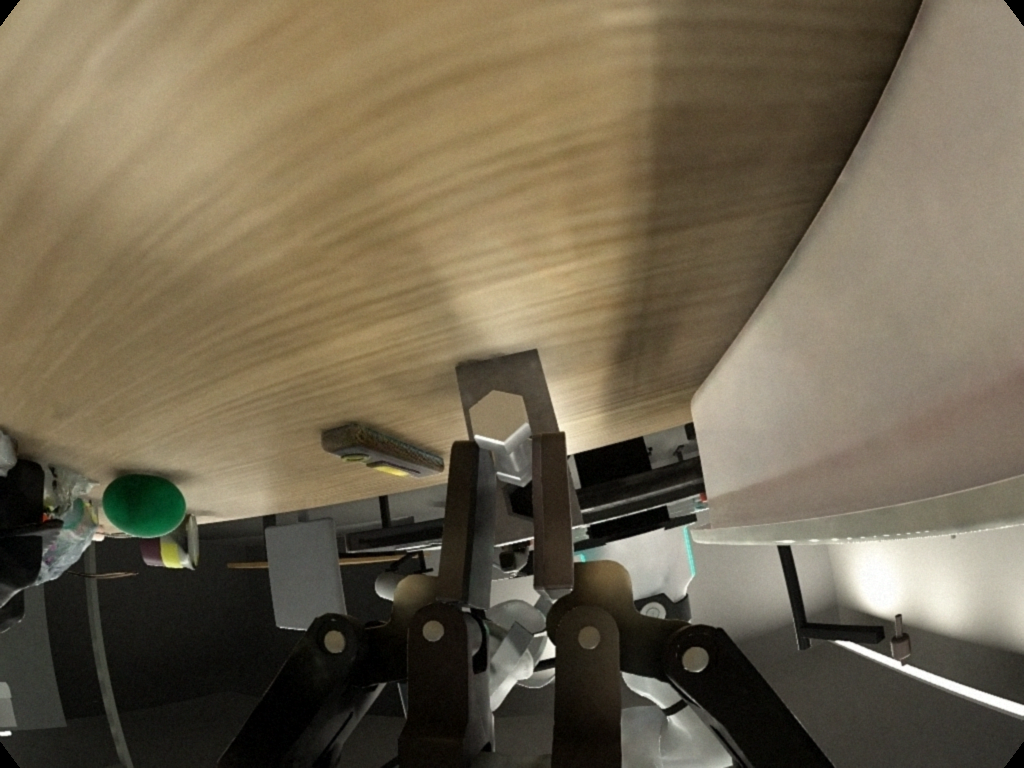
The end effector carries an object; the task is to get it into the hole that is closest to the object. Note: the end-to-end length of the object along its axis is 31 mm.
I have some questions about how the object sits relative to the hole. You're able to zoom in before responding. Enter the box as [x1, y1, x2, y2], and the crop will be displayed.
[440, 370, 600, 530]
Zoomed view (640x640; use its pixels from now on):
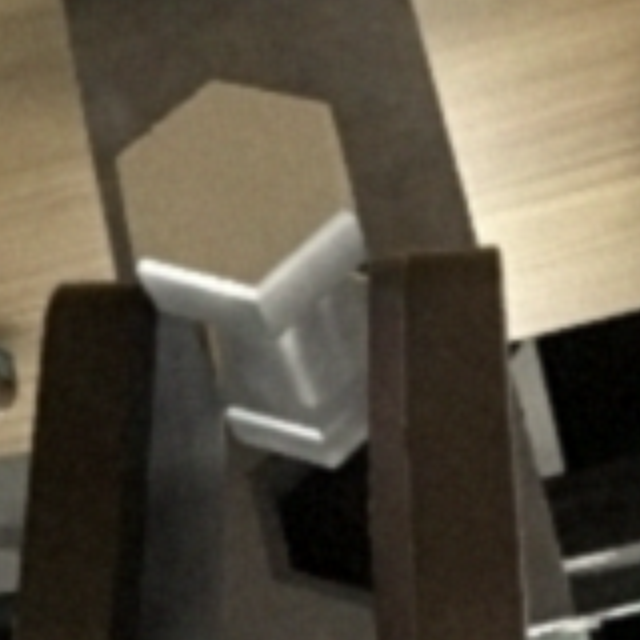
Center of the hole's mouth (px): (354, 504)
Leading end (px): (314, 378)
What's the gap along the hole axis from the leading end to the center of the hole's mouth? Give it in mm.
Can't tell exactly when looking along the axis: probably 31 to 47 mm. A side view would settle it.
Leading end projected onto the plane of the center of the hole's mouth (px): (326, 448)
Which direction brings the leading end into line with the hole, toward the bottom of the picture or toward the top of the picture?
Down
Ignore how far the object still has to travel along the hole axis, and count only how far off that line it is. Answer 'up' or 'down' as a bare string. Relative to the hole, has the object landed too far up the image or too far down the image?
up
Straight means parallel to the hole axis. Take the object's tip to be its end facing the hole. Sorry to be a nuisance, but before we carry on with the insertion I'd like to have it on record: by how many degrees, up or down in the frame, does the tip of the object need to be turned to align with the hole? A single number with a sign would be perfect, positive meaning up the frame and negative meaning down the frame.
+9°
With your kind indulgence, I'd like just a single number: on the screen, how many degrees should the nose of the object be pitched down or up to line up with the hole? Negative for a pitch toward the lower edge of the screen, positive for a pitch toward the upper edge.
+9°
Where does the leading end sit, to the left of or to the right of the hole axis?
Left
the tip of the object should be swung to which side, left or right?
left
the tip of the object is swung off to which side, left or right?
right
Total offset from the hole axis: 5.6 mm
